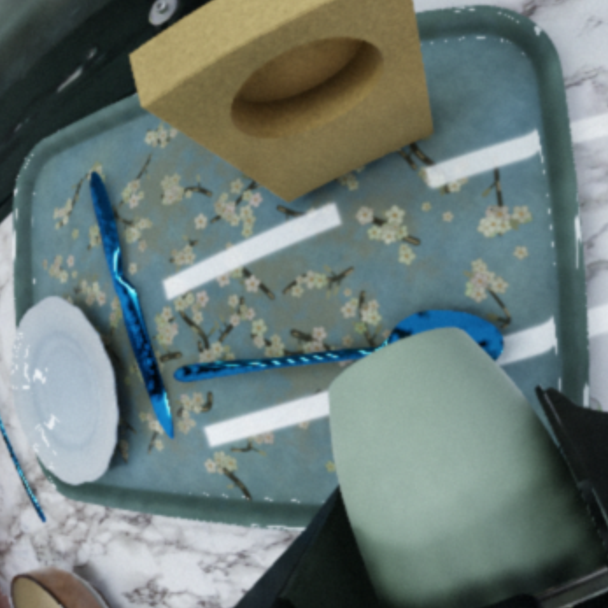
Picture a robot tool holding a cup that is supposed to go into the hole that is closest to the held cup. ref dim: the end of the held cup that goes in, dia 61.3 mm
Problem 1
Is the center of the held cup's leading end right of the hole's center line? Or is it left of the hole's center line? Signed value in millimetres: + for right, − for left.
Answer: -10

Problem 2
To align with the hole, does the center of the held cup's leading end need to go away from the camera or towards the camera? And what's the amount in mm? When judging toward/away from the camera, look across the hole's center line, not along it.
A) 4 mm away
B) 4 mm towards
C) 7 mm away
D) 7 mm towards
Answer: C

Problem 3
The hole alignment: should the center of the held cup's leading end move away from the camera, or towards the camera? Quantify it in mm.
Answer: 7 mm away

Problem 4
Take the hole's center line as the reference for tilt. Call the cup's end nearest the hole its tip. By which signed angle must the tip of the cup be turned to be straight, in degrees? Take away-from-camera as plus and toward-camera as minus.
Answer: -16°

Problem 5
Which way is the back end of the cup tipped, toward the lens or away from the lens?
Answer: Toward the lens

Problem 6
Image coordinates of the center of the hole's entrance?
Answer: (308,91)

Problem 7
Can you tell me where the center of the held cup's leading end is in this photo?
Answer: (396,363)

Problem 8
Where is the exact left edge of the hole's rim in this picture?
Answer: (234,126)

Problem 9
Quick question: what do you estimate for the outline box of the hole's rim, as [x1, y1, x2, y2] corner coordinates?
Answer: [230, 37, 384, 138]

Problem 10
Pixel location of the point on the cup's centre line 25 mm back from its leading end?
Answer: (428,432)

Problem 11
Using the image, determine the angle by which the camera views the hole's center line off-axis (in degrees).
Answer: 58

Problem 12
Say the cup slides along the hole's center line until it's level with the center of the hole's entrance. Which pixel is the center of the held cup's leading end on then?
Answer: (279,93)

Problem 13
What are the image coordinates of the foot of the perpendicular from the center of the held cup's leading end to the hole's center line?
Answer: (424,350)

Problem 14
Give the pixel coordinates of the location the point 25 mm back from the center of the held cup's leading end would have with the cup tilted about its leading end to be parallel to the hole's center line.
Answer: (428,431)
